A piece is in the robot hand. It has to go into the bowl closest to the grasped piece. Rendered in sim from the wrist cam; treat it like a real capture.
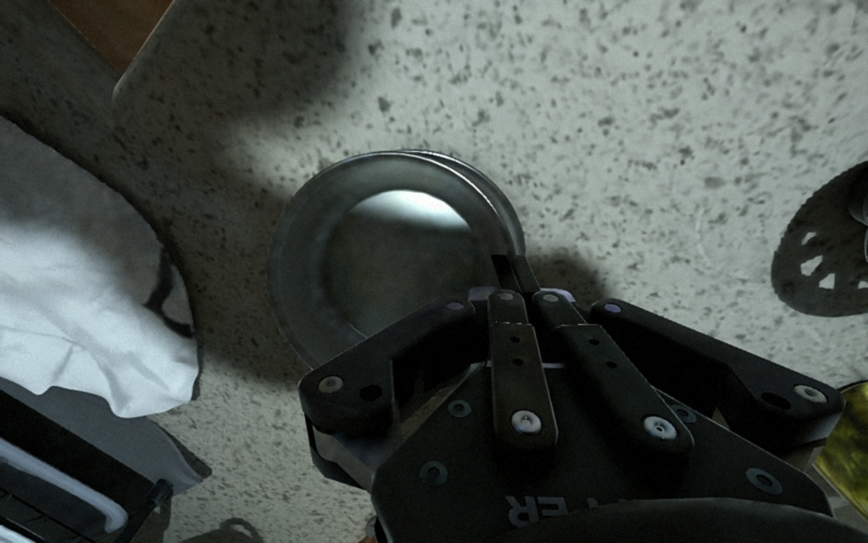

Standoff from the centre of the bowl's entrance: 24 mm
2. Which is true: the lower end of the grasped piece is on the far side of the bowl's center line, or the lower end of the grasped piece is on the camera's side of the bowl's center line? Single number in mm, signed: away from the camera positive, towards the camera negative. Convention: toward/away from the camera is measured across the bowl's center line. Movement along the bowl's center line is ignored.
-6
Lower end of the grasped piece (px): (403, 270)
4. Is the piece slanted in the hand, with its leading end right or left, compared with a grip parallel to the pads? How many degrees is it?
Right, 3°
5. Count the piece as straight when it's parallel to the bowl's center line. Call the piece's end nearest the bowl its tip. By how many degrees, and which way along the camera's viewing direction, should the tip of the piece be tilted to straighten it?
21° toward the camera
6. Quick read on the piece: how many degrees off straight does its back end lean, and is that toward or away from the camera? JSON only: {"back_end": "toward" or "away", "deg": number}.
{"back_end": "toward", "deg": 21}
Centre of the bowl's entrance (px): (414, 262)
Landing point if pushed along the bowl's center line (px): (410, 251)
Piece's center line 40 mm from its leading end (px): (390, 282)
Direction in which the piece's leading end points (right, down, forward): [0.07, -0.14, 0.99]
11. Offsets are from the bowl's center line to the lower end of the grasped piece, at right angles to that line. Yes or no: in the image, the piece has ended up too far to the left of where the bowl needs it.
Yes
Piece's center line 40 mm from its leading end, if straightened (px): (389, 312)
